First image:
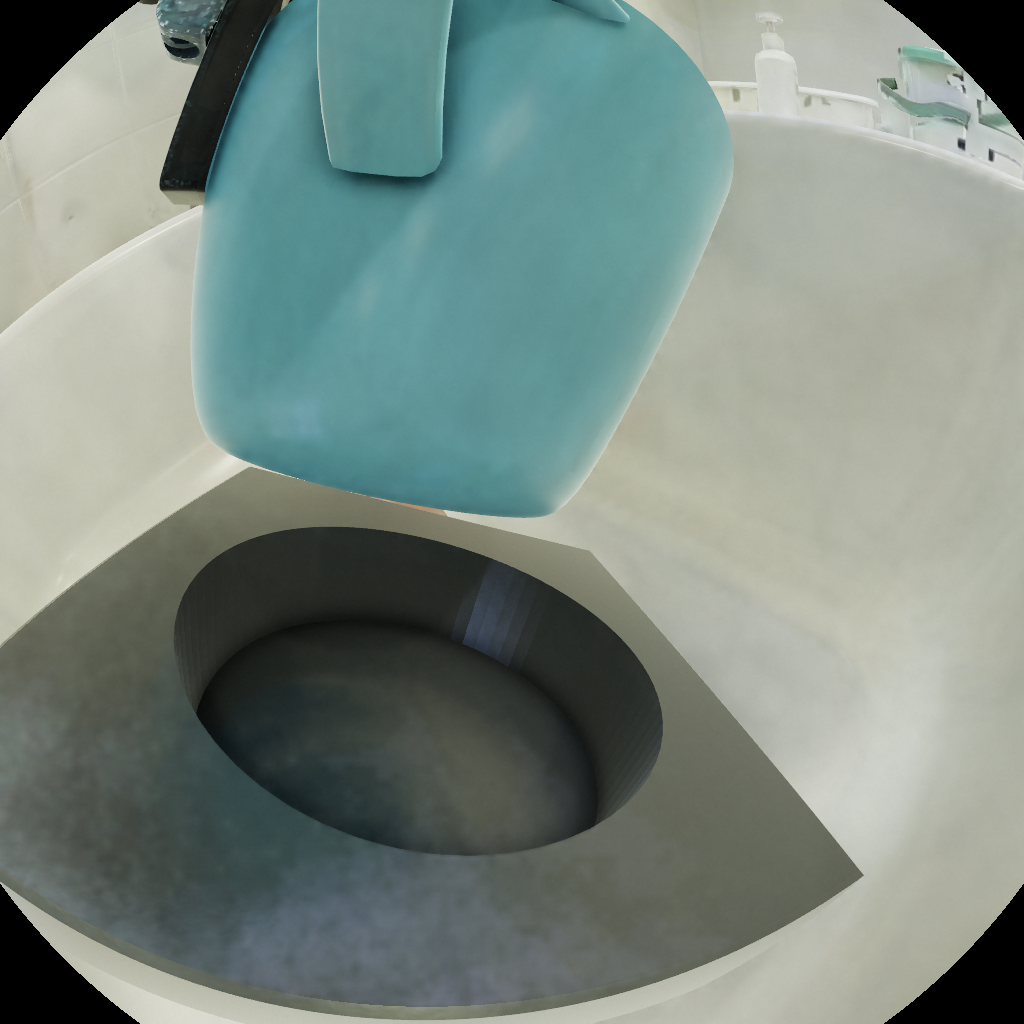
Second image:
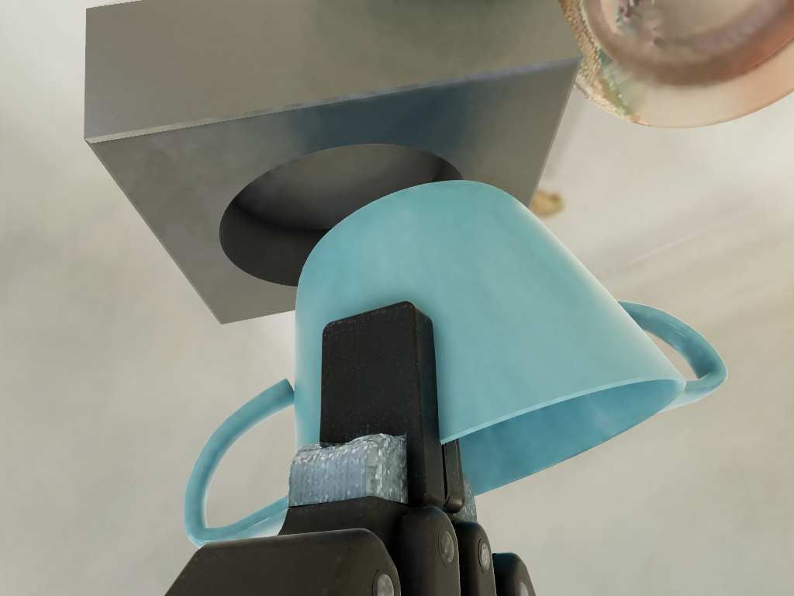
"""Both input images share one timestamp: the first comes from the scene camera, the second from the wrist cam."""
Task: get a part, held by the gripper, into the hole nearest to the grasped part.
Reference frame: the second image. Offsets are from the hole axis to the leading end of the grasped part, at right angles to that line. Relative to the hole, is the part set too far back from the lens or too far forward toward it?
Too far forward toward the lens, 13.2 mm.
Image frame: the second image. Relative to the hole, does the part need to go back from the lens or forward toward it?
Back from the lens, 13.2 mm.
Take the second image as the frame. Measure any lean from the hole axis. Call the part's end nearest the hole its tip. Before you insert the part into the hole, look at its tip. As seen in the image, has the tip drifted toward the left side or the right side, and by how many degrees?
The left side, 6.6 degrees
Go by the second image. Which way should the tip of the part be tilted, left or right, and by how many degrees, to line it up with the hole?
Right, 6.6 degrees
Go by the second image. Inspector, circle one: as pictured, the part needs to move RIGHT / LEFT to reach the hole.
Left
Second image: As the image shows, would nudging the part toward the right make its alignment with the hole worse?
Yes
